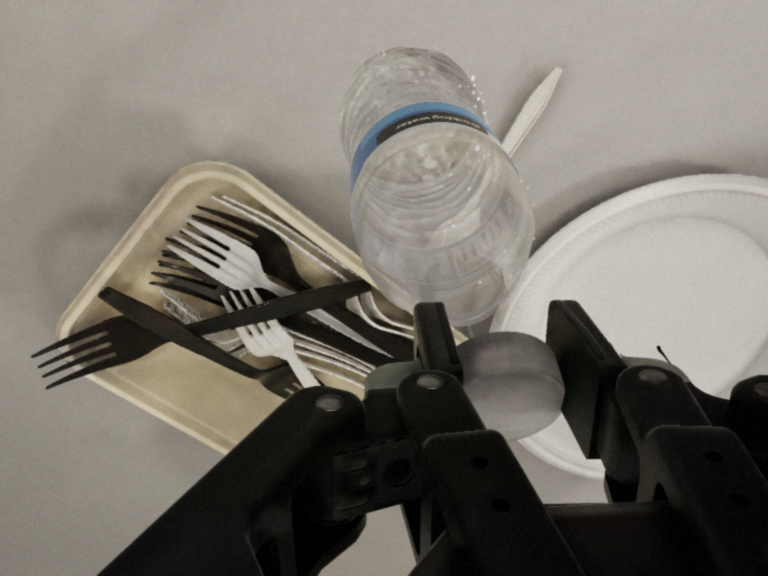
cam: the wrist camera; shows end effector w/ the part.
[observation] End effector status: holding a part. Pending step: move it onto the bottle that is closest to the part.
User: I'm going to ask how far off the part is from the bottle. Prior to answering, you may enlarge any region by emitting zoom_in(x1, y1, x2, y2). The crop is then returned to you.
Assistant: zoom_in(360, 200, 630, 470)
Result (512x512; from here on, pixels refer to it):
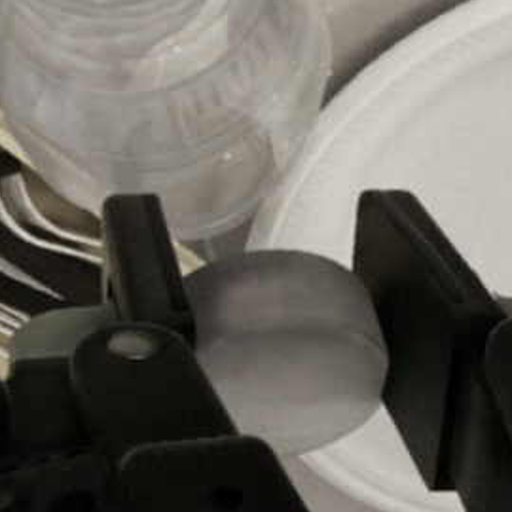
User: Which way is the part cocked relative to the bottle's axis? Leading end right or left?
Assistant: Right
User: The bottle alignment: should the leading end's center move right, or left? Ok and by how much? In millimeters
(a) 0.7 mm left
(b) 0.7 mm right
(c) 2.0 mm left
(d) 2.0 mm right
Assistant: c
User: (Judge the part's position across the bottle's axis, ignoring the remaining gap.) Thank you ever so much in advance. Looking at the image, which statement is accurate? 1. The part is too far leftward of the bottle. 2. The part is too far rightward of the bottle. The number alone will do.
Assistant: 2
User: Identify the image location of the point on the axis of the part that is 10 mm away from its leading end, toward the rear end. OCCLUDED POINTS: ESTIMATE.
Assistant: (270, 384)
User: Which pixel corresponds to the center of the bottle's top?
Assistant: (202, 202)
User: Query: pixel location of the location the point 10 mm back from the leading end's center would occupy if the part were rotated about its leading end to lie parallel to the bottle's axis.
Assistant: (272, 371)
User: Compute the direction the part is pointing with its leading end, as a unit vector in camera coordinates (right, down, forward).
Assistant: [-0.06, -0.70, 0.71]
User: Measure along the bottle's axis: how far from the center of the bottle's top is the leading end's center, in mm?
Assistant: 27.9 mm
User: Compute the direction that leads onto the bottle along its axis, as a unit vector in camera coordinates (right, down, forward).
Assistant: [-0.06, -0.51, 0.86]
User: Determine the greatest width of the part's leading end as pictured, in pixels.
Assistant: 230 px
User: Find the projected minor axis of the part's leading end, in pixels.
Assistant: 140 px
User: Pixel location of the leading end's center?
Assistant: (256, 321)
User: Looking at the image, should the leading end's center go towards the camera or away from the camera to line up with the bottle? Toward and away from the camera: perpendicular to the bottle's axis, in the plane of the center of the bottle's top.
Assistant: Towards
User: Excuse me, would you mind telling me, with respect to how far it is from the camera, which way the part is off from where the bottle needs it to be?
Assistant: Too far from the camera
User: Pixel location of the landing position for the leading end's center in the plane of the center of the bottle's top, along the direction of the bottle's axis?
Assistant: (218, 207)
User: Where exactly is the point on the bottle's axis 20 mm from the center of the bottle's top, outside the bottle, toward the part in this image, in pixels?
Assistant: (227, 281)
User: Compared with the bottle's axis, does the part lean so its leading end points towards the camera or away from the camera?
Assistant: Towards
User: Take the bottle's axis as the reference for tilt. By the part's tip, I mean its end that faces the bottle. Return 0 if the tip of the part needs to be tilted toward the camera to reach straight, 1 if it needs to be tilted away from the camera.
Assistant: 1
